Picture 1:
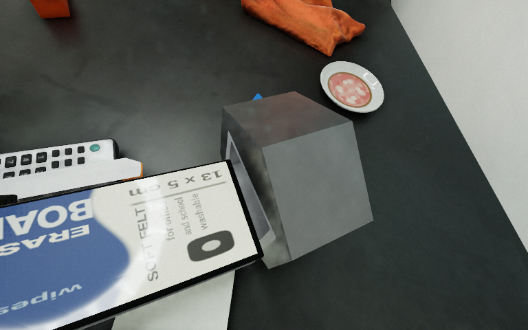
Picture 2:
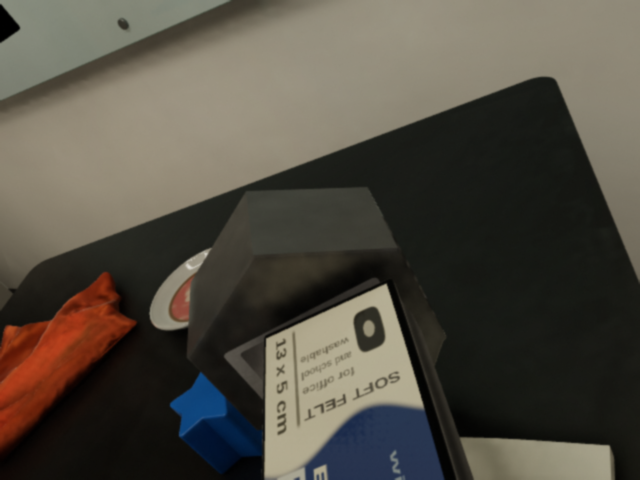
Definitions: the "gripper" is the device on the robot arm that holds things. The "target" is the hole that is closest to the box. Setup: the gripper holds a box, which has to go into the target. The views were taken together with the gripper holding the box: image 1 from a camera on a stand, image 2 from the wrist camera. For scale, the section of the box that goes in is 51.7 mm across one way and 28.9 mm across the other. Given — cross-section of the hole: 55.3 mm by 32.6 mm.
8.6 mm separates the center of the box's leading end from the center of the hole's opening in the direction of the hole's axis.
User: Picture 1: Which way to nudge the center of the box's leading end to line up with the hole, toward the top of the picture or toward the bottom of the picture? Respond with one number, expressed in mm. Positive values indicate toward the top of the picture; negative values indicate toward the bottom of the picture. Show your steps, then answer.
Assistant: Leading end at [242, 211], hole at [245, 192]
Gap along the axis ≈ 8.6 mm
Pushed straight in, it lands at [256, 206]
Its miss has a component of 16.9 px toward the bottom of the picture
Scale that way ≈ 1.75 px/mm
Offset = 16.9 / 1.75 = 9.7 mm
So: 9.7
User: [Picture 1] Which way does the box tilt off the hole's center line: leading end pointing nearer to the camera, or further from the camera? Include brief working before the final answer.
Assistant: Leading end at [242, 211]
50 mm back along its center line: [139, 242]
If it were straight, that would be at [142, 249]
The difference has a component of 1.1 px nearer to the camera
At about 0.48 px/mm, that's 1.1 / 0.48 = 2.3 mm
Its tail end leans asin(2.3 / 50) = 3° that way, so its leading end points further from the camera
So: Further
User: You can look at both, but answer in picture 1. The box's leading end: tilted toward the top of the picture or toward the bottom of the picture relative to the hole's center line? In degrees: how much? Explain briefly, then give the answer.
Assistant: Leading end at [242, 211]
50 mm back along its center line: [139, 242]
If it were straight, that would be at [142, 249]
The difference has a component of 8.0 px toward the top of the picture
At about 2.19 px/mm, that's 8.0 / 2.19 = 3.7 mm
Its tail end leans asin(3.7 / 50) = 4° that way, so its leading end points toward the bottom of the picture
So: 4° down
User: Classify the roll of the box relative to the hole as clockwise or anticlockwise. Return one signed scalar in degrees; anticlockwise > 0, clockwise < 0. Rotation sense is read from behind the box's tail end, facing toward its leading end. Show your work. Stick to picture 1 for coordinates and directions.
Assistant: Across its leading end, its midline runs from [227, 169] to [258, 260]
Matched to the hole, that would run from [227, 170] to [258, 260]
So it's rolled about 1° clockwise
So: -1
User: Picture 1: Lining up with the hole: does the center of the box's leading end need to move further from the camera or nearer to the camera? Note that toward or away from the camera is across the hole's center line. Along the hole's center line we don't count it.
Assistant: Further
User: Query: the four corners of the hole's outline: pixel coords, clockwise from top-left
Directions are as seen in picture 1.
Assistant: [231, 140], [270, 229], [259, 240], [228, 165]
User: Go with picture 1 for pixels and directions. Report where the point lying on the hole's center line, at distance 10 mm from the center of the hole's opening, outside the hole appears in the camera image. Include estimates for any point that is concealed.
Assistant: [230, 197]
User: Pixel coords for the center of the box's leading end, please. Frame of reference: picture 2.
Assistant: [343, 332]
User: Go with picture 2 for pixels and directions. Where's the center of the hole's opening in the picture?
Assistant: [321, 348]
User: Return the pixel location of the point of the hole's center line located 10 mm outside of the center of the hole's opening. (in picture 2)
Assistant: [325, 366]
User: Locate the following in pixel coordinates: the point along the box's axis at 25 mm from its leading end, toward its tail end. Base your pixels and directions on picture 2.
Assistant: [351, 381]
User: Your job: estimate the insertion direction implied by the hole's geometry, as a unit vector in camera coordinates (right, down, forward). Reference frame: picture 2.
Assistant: [-0.16, -0.53, 0.84]
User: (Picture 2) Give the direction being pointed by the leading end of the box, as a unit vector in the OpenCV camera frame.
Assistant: [-0.08, -0.51, 0.86]
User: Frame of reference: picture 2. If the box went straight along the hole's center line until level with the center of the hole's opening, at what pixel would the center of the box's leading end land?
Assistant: [339, 318]
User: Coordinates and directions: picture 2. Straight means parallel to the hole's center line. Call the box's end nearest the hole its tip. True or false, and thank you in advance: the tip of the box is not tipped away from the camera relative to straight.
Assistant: False
